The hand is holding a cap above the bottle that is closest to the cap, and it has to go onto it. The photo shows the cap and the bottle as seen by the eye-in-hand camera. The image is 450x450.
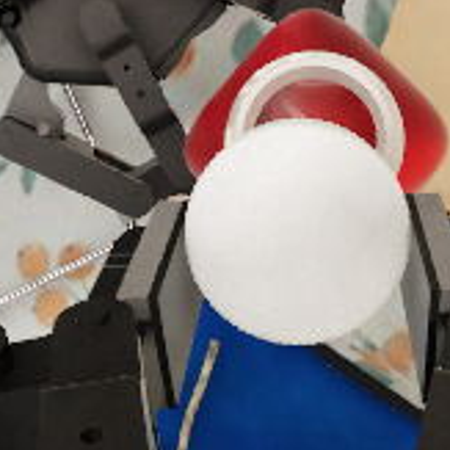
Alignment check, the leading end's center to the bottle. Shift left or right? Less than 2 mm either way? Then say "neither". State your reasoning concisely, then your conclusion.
Leading end at (299, 221), bottle at (314, 136)
Gap along the axis ≈ 6.1 mm
Pushed straight on, it lands at (300, 220)
Its miss has a component of 13.6 px left
Scale that way ≈ 4.91 px/mm
Offset = 13.6 / 4.91 = 2.8 mm
Final answer: right

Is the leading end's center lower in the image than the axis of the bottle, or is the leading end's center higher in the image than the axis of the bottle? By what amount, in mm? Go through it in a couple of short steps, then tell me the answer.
Leading end at (299, 221), bottle at (314, 136)
Gap along the axis ≈ 6.1 mm
Pushed straight on, it lands at (300, 220)
Its miss has a component of 83.8 px toward the bottom of the picture
Scale that way ≈ 4.91 px/mm
Offset = 83.8 / 4.91 = 17.1 mm
Final answer: 17.1 mm lower

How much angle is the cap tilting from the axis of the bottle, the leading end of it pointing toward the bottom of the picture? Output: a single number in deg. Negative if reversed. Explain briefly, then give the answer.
Leading end at (299, 221)
10 mm back along its center line: (298, 231)
If it were straight, that would be at (297, 225)
The difference has a component of 5.9 px toward the bottom of the picture
At about 5.45 px/mm, that's 5.9 / 5.45 = 1.1 mm
Its tail end leans asin(1.1 / 10) = 6° that way, so its leading end points toward the top of the picture
Final answer: -6

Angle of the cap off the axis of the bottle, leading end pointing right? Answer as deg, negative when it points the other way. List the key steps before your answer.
Leading end at (299, 221)
10 mm back along its center line: (298, 231)
If it were straight, that would be at (297, 225)
The difference has a component of 0.6 px right
At about 5.46 px/mm, that's 0.6 / 5.46 = 0.1 mm
Its tail end leans asin(0.1 / 10) = 1° that way, so its leading end points left
Final answer: -1
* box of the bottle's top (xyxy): [233, 57, 394, 216]
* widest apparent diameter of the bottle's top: 163 px
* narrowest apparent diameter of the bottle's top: 160 px
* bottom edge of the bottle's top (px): (314, 218)
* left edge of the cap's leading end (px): (196, 222)
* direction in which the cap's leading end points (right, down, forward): [0.02, -0.22, 0.98]
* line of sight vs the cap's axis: 10 deg
